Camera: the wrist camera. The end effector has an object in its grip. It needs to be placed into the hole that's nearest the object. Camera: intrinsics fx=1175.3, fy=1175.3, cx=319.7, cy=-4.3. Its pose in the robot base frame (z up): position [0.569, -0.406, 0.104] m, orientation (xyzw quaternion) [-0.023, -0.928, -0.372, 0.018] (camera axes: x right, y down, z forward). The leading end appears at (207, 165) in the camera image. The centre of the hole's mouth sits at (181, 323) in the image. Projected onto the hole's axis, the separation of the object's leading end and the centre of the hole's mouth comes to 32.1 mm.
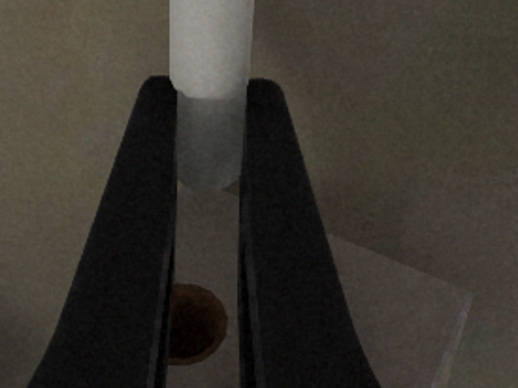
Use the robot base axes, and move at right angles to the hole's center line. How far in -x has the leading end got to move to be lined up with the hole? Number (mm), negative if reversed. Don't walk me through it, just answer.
-3.0
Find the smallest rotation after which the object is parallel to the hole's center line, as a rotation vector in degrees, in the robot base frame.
[0, 0, 1]
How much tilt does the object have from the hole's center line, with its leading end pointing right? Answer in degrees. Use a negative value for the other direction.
-1
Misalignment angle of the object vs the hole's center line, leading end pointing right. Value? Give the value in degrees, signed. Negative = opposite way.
-1
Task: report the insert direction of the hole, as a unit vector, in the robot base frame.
[0.10, 0.99, 0.00]
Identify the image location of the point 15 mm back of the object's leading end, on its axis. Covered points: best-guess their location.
(209, 71)
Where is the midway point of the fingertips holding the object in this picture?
(211, 101)
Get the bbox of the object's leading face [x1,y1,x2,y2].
[170, 137, 243, 195]
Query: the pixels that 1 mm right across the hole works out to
7.9
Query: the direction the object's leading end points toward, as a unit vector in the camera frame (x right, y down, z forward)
[-0.08, 0.72, 0.69]
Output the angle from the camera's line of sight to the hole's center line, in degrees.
31
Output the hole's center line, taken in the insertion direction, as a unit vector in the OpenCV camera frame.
[-0.07, 0.72, 0.69]
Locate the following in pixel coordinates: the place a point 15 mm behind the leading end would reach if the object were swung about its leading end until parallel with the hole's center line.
(208, 71)
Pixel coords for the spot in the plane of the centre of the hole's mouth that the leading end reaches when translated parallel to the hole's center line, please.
(205, 323)
